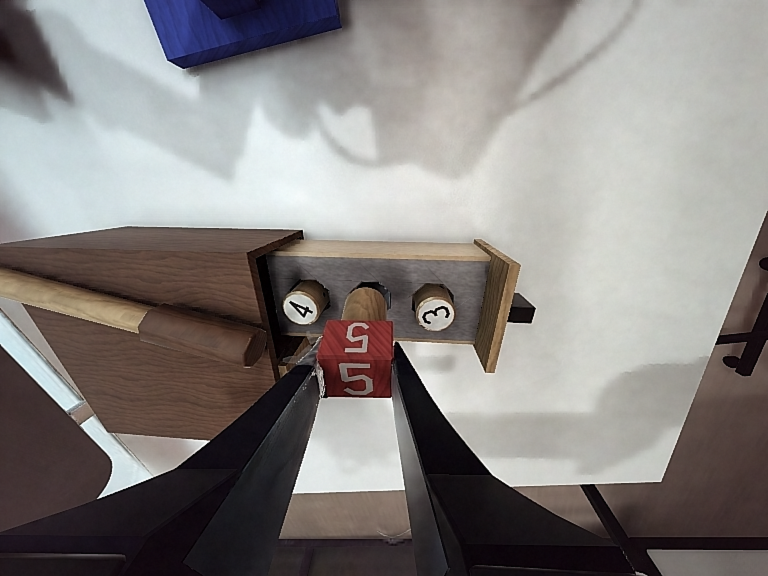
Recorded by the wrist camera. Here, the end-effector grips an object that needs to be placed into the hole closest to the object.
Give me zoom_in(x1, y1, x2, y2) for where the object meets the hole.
zoom_in(280, 190, 500, 410)
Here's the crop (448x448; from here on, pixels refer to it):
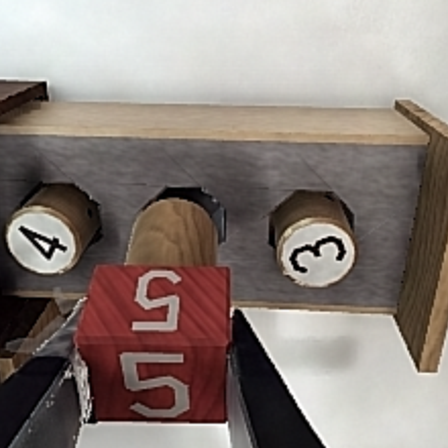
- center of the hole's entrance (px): (184, 224)
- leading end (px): (176, 227)
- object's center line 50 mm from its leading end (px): (157, 382)
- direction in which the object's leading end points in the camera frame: [0.02, -0.60, 0.80]
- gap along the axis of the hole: 26.4 mm
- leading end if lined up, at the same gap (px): (173, 262)
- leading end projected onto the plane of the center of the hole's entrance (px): (187, 192)
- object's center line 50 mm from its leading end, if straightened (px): (139, 340)
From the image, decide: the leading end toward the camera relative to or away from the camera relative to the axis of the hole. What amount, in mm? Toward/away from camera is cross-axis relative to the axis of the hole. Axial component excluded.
toward, 11.9 mm
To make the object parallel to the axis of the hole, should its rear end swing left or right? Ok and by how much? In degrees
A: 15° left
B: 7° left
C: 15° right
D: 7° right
B
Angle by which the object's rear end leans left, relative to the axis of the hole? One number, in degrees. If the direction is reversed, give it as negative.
-7
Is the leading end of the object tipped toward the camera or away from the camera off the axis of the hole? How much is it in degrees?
toward, 12°
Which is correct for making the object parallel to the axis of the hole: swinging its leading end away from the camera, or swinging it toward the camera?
away
